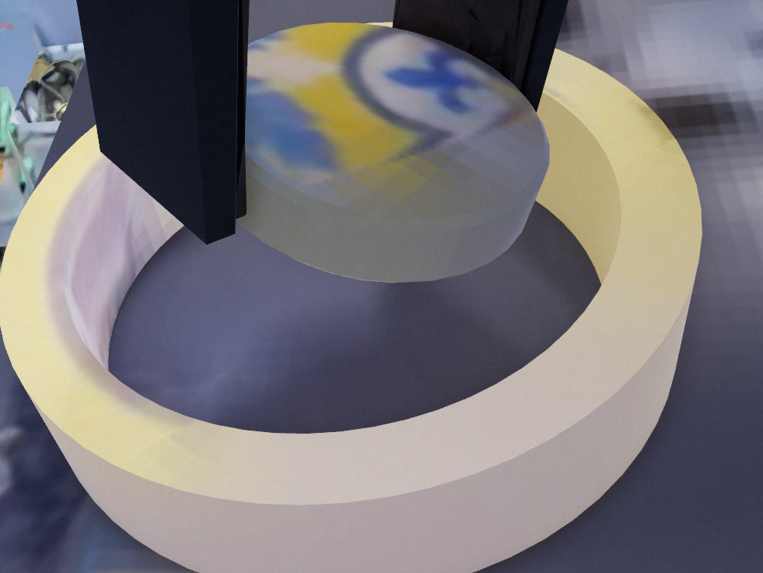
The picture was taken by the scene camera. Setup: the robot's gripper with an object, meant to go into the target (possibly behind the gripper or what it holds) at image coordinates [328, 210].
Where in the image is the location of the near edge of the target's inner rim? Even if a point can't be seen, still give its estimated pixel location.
[357, 430]
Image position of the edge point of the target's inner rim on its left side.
[62, 255]
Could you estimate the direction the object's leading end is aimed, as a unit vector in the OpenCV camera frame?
[-0.12, 0.65, 0.75]
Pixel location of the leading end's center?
[365, 179]
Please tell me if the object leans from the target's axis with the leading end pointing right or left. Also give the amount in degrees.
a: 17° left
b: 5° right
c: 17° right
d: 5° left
a
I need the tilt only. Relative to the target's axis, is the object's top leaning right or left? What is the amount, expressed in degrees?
17° right
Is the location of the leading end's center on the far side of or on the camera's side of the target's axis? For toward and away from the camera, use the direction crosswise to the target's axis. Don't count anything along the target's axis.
Camera's side
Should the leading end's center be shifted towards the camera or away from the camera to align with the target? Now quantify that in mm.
6 mm away
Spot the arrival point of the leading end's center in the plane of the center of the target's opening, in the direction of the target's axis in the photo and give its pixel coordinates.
[371, 228]
